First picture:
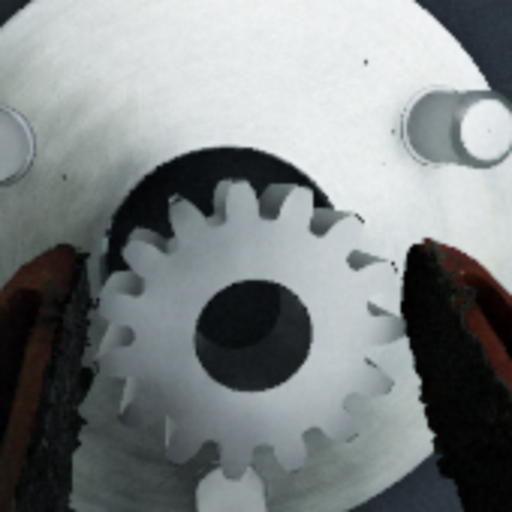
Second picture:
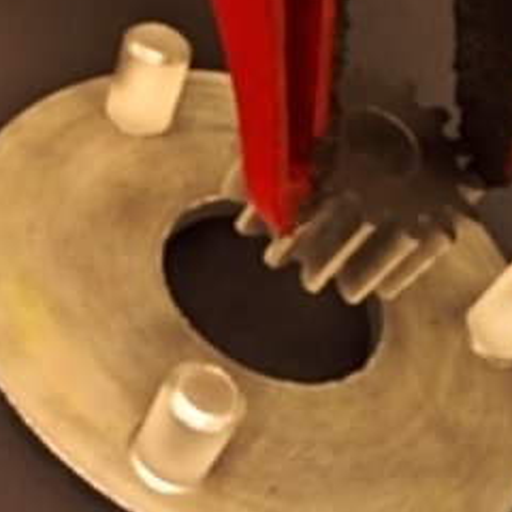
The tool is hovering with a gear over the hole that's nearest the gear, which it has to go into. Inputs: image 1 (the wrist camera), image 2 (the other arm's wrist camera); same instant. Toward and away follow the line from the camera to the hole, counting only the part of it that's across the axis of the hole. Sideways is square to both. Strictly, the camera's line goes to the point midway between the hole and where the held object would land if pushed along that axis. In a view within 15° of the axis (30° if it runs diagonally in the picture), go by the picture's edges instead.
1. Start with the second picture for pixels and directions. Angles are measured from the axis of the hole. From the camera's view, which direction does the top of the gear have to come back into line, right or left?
Left
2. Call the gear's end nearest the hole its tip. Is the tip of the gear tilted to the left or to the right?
The tip is tilted to the left.
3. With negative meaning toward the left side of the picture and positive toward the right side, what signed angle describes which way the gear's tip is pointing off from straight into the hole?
-5.3°
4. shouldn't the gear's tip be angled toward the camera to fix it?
yes
